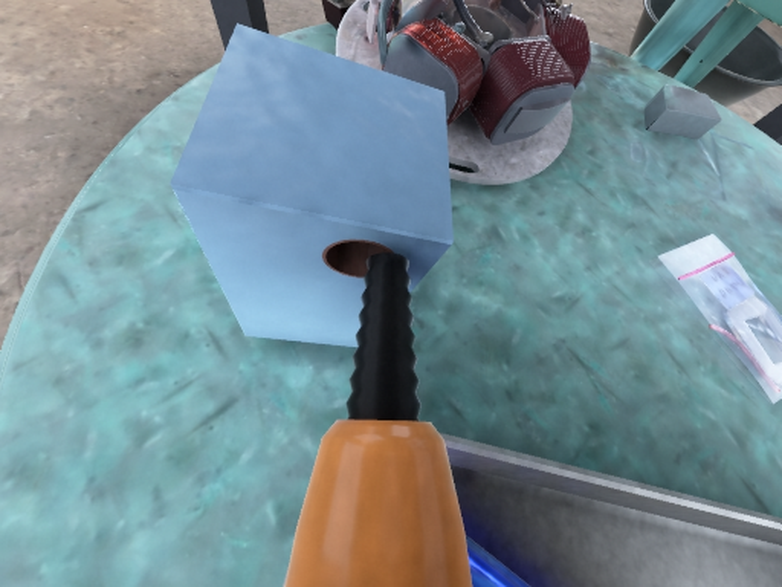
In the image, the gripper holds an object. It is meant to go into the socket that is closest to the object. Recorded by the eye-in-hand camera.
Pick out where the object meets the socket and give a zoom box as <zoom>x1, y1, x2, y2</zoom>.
<zoom>190, 150, 610, 570</zoom>
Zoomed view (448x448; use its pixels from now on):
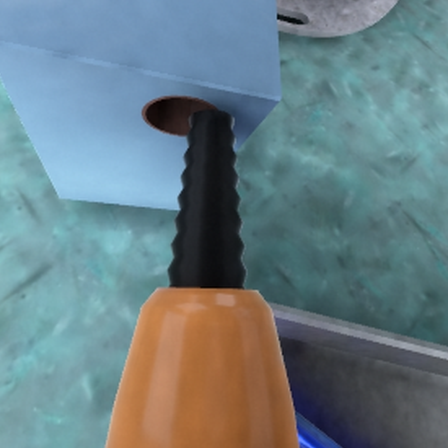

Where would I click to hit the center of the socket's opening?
(182, 118)

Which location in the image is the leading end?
(211, 118)

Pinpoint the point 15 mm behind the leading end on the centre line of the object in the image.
(208, 219)

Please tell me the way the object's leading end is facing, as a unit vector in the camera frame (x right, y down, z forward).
[0.02, -0.92, 0.39]

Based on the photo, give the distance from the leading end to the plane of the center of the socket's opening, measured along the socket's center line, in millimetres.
1.1 mm

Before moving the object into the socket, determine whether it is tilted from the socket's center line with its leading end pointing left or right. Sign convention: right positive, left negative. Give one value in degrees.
-1

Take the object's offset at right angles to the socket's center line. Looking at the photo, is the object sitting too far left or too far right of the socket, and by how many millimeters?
Too far right, 4.4 mm

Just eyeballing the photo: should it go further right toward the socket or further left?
It should go further left.

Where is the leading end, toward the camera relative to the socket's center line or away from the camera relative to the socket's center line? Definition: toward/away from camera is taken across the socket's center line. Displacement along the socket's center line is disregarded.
Toward

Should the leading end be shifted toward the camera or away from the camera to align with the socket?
Away
